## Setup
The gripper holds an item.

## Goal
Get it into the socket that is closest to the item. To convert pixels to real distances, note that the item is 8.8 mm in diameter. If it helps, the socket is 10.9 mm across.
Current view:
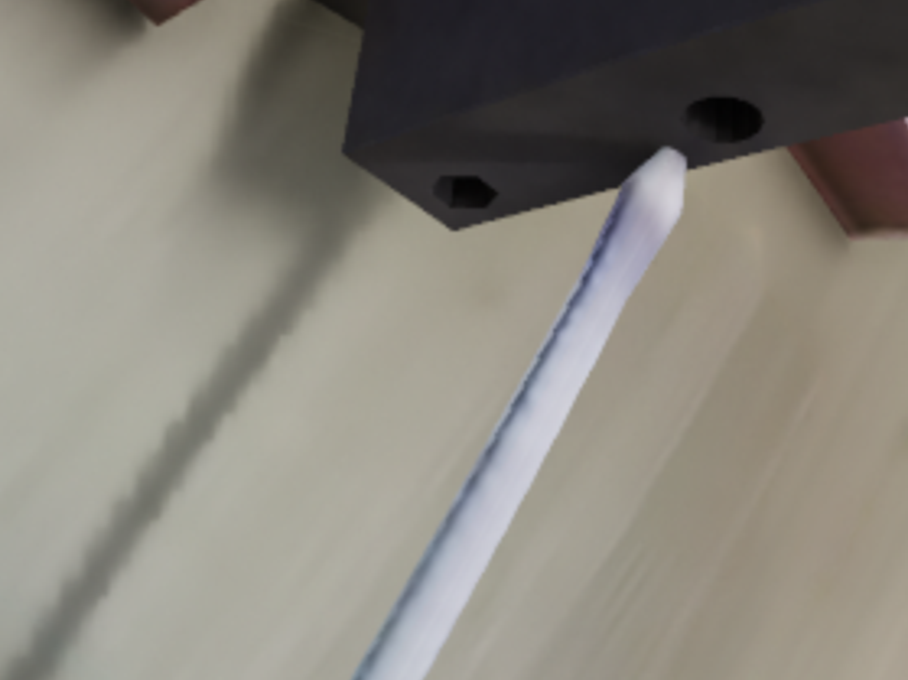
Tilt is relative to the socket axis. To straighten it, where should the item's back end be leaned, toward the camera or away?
It should be leaned away from the camera.

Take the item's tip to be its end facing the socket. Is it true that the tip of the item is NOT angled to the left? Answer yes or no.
yes

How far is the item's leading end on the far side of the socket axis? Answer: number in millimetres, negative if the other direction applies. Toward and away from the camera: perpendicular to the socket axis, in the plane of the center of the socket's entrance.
8

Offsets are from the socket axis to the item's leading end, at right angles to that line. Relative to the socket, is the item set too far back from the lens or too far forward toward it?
Too far back from the lens, 8 mm.

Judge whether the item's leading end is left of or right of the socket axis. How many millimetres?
Left, 7 mm

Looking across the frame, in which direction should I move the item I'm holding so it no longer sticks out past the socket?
To the right.

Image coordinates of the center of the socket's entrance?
(722, 120)

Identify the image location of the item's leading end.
(672, 157)

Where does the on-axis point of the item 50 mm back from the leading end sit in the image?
(507, 463)

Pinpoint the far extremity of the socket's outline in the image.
(721, 143)

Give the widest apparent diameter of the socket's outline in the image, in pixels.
82 px

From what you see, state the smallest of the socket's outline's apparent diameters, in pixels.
46 px

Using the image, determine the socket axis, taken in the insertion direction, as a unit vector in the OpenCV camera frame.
[0.14, -0.94, 0.31]

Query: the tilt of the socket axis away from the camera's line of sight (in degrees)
56°

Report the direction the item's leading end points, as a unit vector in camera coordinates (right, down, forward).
[0.50, -0.82, 0.28]

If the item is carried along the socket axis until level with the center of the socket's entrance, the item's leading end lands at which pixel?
(673, 153)

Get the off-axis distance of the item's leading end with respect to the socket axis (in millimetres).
11 mm
